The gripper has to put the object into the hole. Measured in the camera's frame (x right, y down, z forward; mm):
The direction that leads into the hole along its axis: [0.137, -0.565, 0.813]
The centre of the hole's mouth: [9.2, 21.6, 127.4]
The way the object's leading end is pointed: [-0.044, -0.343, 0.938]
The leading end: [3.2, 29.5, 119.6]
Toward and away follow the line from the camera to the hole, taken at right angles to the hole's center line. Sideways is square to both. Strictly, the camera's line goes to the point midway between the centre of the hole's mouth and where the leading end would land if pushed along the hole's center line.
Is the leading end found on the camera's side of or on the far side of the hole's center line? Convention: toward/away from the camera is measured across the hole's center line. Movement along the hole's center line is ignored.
far side
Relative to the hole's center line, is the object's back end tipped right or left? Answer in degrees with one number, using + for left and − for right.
-9.2
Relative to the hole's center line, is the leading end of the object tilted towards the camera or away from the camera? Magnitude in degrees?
away, 15.6°
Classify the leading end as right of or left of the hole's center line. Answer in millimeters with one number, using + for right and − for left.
-4.2
